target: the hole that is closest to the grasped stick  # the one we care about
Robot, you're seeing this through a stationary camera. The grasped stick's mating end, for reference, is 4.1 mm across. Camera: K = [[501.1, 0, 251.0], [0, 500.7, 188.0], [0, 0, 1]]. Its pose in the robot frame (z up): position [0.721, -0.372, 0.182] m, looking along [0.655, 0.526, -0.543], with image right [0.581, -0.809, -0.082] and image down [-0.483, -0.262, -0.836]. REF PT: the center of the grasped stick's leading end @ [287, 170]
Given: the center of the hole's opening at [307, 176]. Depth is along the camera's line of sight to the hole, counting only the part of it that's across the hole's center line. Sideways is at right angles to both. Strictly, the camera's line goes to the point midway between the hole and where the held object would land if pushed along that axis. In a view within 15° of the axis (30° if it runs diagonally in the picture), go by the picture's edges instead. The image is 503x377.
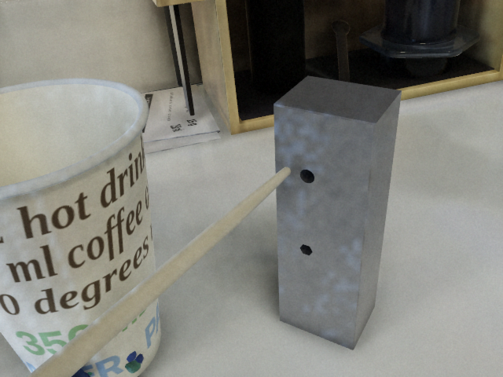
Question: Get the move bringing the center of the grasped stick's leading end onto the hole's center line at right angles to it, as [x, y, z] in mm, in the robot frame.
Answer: [0.6, -6.6, -2.5]
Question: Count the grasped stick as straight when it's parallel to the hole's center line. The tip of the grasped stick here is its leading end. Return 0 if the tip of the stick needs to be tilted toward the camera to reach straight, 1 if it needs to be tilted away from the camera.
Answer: 0
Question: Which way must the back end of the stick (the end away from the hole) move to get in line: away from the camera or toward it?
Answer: Away from the camera
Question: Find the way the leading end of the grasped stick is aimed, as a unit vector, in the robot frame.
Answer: [0.97, 0.18, -0.19]
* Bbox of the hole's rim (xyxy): [300, 169, 314, 183]
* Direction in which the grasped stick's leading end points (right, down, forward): [0.43, -0.35, 0.83]
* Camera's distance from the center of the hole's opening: 18.3 cm
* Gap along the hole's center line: 2.9 mm
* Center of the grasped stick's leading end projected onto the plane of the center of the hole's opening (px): [290, 167]
